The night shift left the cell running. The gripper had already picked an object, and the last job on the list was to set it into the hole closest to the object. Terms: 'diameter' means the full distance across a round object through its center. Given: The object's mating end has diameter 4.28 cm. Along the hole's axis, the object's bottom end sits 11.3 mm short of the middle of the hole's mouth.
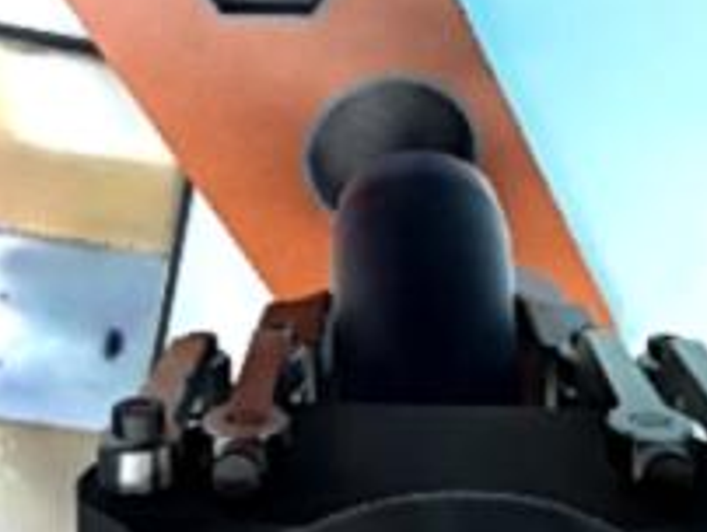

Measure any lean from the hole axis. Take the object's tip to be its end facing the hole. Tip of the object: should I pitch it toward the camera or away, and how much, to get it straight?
Away, 9°
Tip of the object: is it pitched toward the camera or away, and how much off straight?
Toward, 9°
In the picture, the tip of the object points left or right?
right
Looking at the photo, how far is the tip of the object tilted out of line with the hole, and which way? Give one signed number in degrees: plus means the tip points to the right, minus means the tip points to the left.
9°
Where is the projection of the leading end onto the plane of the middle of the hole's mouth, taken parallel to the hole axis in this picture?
(411, 188)
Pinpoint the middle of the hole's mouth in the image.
(392, 157)
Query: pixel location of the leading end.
(417, 209)
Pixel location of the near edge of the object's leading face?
(399, 149)
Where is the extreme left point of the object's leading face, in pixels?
(341, 222)
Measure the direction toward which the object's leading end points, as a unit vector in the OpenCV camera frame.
[0.00, -0.61, 0.79]
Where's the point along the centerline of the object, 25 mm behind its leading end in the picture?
(420, 279)
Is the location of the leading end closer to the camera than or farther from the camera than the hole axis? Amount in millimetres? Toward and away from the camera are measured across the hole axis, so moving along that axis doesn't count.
10.5 mm farther
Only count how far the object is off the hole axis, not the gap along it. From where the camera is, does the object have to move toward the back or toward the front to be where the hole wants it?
front
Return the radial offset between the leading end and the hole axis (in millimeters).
10.8
